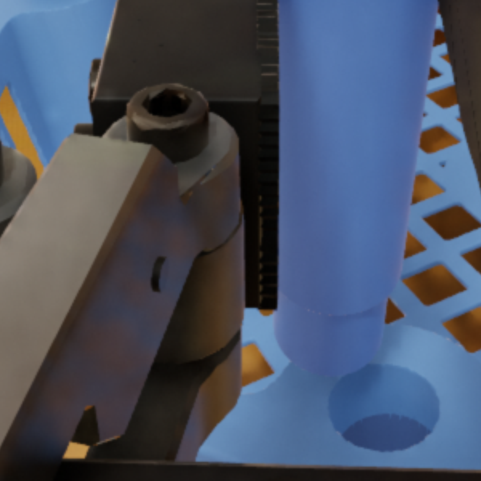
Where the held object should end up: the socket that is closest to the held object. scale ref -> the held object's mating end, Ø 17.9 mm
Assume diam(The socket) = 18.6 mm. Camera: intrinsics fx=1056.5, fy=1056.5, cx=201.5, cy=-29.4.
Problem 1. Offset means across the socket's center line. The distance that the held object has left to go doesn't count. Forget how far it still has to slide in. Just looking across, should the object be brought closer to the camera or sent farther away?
closer
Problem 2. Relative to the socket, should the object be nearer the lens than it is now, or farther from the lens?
Nearer
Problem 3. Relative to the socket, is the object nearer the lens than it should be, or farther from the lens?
Farther
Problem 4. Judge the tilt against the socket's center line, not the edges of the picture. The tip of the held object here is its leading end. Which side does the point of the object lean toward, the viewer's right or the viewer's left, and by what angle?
The viewer's left, 7°
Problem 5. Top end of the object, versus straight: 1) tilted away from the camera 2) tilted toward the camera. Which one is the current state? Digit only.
2
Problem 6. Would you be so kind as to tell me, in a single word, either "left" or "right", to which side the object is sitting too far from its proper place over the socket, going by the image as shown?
left
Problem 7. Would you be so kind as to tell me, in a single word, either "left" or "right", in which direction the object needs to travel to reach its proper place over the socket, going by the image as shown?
right
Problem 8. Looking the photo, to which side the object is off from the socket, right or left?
Left
